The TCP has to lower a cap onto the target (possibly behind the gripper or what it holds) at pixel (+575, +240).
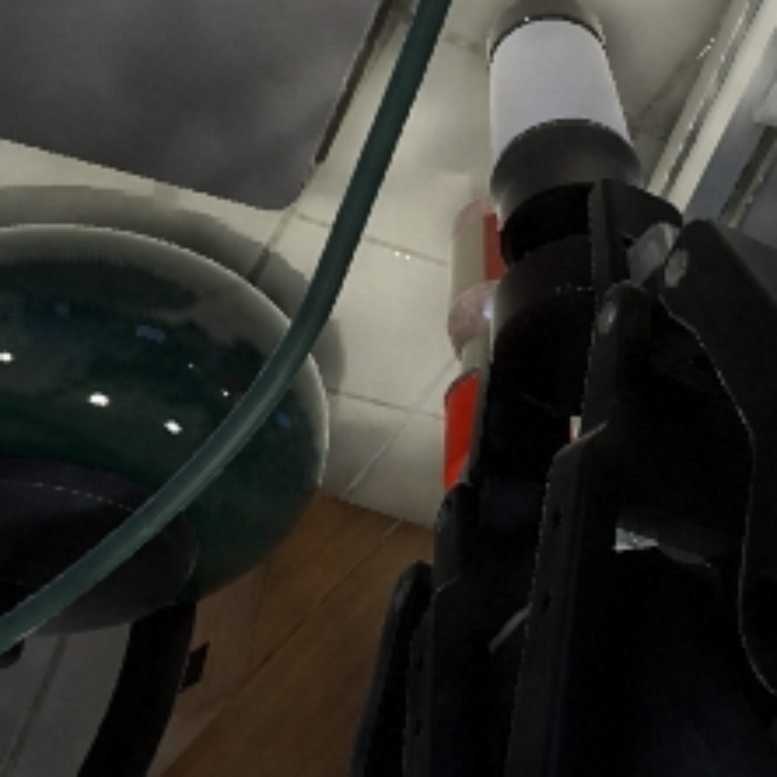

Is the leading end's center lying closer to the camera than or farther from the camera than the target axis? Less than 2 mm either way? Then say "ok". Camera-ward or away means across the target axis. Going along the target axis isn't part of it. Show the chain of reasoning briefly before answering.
Leading end at (588, 304), target at (575, 240)
Gap along the axis ≈ 23.7 mm
Pushed straight on, it lands at (576, 230)
Its miss has a component of 10.4 px closer to the camera
Scale that way ≈ 2.73 px/mm
Offset = 10.4 / 2.73 = 3.8 mm
Final answer: Closer
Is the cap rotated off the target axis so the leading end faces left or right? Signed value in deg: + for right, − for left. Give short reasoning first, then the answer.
Leading end at (588, 304)
10 mm back along its center line: (594, 340)
If it were straight, that would be at (594, 341)
The difference has a component of 0.2 px left
At about 4.56 px/mm, that's 0.2 / 4.56 = 0.0 mm
Its back end leans asin(0.0 / 10) = 0° that way
Final answer: 0
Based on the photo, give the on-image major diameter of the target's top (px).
152
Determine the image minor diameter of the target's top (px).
108
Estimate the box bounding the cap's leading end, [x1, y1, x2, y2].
[491, 232, 684, 366]
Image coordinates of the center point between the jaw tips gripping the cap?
(576, 268)
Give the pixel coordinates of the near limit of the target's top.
(566, 183)
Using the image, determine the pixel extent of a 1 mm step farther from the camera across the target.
2.7
